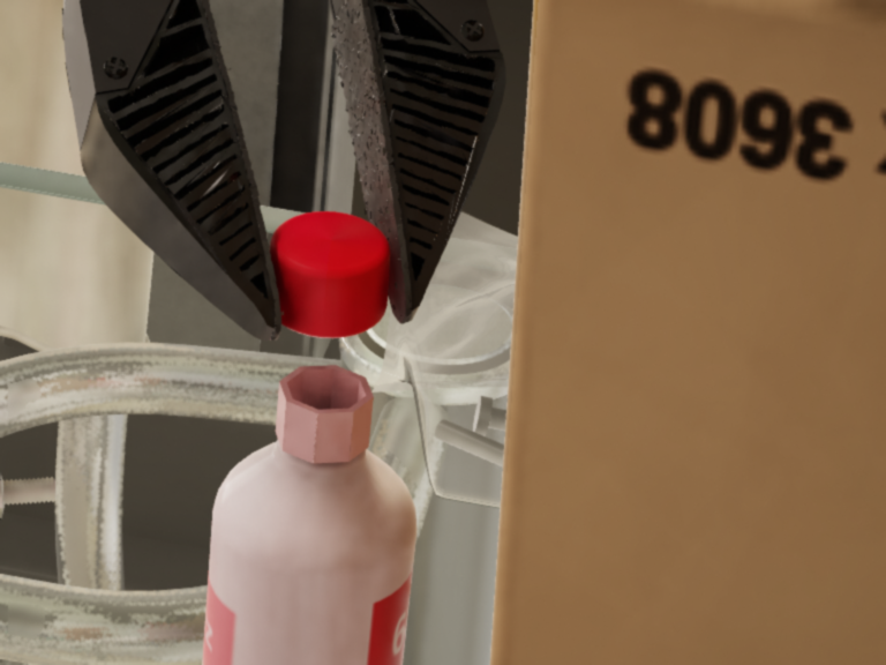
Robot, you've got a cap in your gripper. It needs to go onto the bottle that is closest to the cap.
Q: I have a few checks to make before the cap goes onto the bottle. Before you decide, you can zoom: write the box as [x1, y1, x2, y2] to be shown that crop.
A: [200, 220, 480, 500]
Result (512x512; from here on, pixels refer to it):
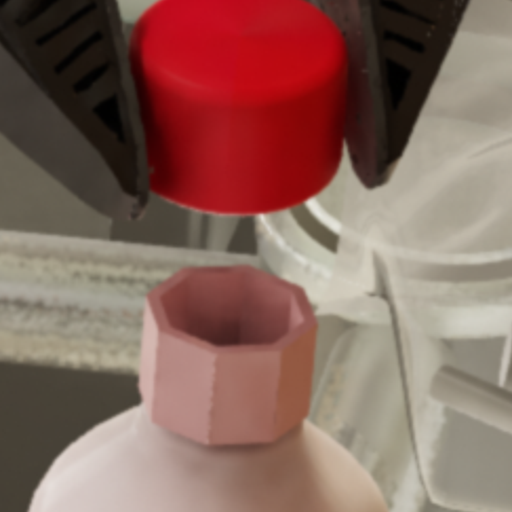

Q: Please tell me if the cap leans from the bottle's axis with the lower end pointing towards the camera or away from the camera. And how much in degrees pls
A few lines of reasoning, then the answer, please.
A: Lower end at (229, 157)
10 mm back along its center line: (236, 80)
If it were straight, that would be at (236, 76)
The difference has a component of 3.2 px towards the camera
At about 4.65 px/mm, that's 3.2 / 4.65 = 0.7 mm
Its upper end leans asin(0.7 / 10) = 4° that way, so its lower end points away from the camera
Answer: 4° away

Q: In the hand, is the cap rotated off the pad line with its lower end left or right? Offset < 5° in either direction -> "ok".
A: ok

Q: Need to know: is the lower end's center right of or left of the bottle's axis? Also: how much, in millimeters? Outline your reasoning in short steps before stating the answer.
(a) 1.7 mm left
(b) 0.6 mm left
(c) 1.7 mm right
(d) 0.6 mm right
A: Lower end at (229, 157), bottle at (233, 308)
Gap along the axis ≈ 17.1 mm
Pushed straight on, it lands at (218, 293)
Its miss has a component of 15.3 px left
Scale that way ≈ 9.22 px/mm
Offset = 15.3 / 9.22 = 1.7 mm
Answer: a

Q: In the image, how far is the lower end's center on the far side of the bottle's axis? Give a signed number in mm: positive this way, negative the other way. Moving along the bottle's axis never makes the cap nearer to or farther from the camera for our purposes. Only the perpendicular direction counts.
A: 2.8

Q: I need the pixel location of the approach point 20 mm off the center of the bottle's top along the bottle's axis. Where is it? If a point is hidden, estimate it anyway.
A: (246, 148)

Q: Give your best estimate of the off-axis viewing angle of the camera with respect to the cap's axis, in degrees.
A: 56

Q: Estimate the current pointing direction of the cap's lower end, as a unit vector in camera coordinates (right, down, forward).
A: [-0.09, 0.82, 0.57]
